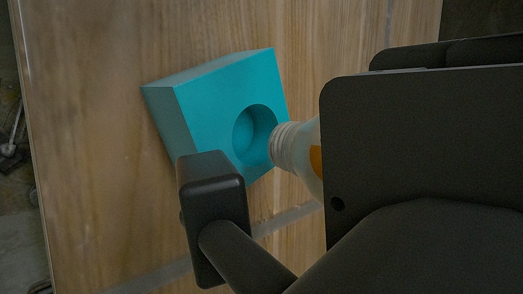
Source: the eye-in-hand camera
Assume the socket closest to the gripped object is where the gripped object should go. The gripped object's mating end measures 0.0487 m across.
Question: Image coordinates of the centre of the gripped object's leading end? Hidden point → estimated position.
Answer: (284, 145)

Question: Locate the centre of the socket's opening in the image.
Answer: (257, 135)

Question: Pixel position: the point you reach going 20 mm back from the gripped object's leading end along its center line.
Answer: (305, 149)

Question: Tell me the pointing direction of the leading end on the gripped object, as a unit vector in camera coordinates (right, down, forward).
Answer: [-0.65, -0.14, 0.74]

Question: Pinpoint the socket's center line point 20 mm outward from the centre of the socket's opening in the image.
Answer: (274, 138)

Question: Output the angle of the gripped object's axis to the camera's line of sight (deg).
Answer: 46°

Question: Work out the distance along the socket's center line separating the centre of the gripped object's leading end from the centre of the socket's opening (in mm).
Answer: 33.5 mm

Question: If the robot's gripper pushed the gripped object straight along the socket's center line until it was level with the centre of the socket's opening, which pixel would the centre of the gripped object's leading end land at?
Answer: (253, 139)

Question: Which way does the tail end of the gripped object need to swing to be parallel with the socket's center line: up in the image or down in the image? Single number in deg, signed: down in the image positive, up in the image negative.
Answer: 0

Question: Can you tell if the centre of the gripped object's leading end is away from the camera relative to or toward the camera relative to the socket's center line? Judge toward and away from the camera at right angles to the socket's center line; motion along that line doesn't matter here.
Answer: toward

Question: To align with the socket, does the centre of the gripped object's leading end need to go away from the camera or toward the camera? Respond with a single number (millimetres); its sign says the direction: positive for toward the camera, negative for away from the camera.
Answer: -3.5
